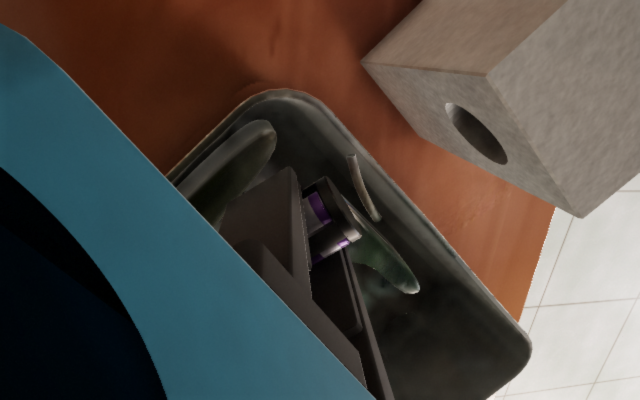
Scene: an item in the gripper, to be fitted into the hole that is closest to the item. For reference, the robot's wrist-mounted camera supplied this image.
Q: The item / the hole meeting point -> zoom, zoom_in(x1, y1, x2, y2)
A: zoom_in(220, 0, 560, 340)
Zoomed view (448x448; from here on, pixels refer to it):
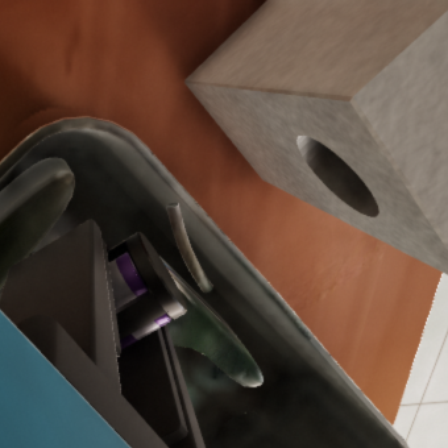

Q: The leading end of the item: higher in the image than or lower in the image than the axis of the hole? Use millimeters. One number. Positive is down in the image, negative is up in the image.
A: -10

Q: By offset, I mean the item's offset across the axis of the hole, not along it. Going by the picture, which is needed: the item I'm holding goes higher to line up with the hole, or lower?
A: lower

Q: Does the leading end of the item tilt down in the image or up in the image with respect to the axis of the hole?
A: down

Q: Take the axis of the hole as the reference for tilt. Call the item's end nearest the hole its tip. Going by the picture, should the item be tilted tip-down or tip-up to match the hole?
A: tip-up

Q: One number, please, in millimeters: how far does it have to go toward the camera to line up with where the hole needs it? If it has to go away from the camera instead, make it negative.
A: -3 mm

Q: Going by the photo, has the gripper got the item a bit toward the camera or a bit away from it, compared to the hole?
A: A bit toward the camera, 3 mm.

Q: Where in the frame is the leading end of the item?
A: (163, 270)

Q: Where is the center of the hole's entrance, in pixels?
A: (336, 176)

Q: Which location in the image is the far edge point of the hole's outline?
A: (324, 184)

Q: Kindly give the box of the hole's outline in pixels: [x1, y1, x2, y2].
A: [297, 135, 379, 217]

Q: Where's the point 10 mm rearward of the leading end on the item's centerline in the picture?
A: (127, 292)

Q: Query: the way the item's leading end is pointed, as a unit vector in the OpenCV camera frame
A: [0.85, -0.51, -0.15]

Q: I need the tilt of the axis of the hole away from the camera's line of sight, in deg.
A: 75.3°

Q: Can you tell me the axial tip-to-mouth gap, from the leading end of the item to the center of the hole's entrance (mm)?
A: 42 mm

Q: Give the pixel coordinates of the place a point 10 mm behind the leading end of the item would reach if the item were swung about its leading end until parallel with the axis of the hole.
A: (132, 299)

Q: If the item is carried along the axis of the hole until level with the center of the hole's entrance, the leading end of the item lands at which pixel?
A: (306, 141)
